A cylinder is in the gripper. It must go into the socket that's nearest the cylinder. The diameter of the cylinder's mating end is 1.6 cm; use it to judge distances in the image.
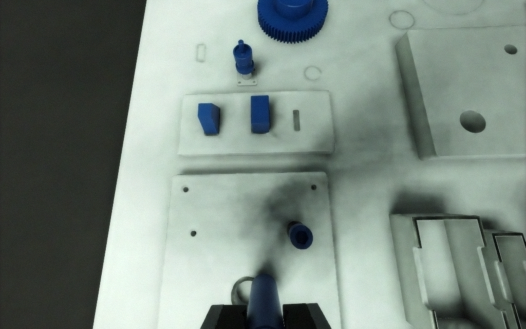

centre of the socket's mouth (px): (248, 296)
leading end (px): (263, 287)
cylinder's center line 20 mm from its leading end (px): (264, 306)
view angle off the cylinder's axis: 22°
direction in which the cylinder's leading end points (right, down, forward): [0.00, 0.24, 0.97]
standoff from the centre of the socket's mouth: 1.2 mm
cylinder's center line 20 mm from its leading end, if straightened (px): (263, 308)
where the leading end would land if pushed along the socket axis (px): (264, 286)
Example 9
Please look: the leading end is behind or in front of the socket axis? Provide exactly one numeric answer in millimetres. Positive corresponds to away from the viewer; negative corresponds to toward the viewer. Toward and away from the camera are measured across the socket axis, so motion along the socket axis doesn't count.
-6.6
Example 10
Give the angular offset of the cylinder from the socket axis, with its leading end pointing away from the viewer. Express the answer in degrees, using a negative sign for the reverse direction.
2
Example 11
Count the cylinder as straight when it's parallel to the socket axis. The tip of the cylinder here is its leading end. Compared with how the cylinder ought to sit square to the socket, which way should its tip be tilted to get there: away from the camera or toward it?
Toward it
